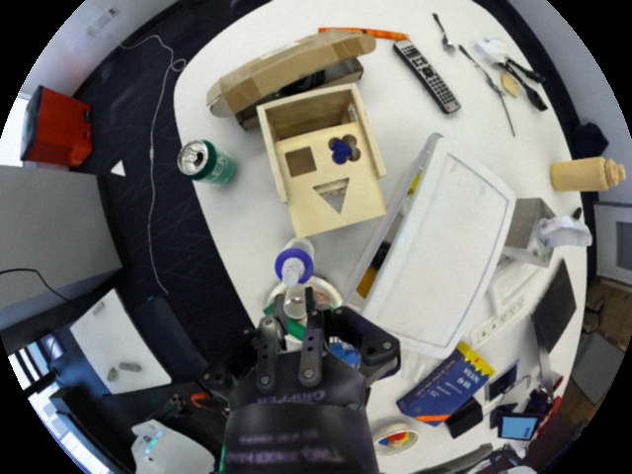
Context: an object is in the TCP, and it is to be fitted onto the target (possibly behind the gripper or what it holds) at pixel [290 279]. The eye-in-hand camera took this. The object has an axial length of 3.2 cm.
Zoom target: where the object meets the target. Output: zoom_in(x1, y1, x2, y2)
zoom_in(260, 240, 360, 340)
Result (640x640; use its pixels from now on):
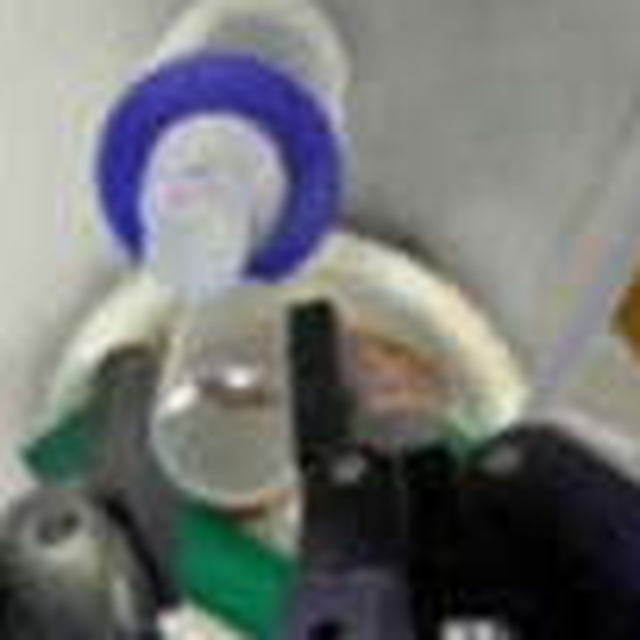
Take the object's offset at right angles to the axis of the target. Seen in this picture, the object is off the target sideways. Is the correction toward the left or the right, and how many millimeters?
Toward the left, 12.6 mm
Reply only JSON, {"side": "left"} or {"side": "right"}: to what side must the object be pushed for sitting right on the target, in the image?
{"side": "left"}
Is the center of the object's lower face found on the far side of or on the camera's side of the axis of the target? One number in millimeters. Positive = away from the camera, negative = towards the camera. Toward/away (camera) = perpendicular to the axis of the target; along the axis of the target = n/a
7.2
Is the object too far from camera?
Yes
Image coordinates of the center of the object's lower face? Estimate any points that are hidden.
(247, 349)
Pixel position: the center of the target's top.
(193, 253)
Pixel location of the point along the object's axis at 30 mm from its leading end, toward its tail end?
(231, 431)
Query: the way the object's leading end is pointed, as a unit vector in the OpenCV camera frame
[0.00, -0.14, 0.99]
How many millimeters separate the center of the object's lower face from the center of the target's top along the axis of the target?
Can't tell exactly from this far: roughly 13 to 38 mm. A closer look would settle it.
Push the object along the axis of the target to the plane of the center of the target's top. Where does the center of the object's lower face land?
(254, 312)
